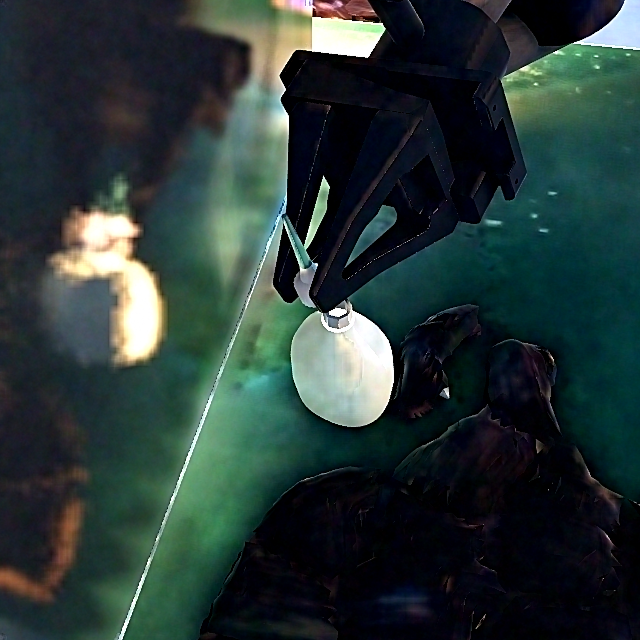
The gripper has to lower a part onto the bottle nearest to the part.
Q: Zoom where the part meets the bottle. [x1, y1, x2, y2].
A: [270, 210, 400, 340]
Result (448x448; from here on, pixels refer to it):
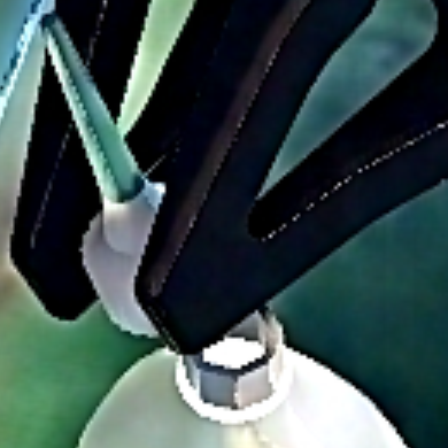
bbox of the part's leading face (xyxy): [103, 233, 233, 339]
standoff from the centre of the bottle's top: 0.4 cm
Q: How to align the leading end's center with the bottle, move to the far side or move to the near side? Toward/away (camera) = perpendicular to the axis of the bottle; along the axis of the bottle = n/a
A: near side
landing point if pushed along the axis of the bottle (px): (170, 306)
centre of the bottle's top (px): (231, 335)
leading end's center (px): (168, 285)
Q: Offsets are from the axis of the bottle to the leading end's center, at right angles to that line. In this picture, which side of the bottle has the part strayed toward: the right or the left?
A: It has strayed toward the left.
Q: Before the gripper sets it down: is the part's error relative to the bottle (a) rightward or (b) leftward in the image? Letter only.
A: b
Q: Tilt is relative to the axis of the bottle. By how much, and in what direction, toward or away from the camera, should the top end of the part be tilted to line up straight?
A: 7.2° toward the camera
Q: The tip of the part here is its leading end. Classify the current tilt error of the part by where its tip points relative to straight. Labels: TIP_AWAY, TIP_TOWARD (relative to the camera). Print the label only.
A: TIP_TOWARD
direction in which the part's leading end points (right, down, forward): [0.28, 0.61, 0.74]
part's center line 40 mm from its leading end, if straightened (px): (145, 81)
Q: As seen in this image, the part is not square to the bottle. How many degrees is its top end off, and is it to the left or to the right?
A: 12.3 degrees, to the left
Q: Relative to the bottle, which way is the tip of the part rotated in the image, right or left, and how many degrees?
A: Right, 12.3 degrees
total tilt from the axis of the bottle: 14.2°
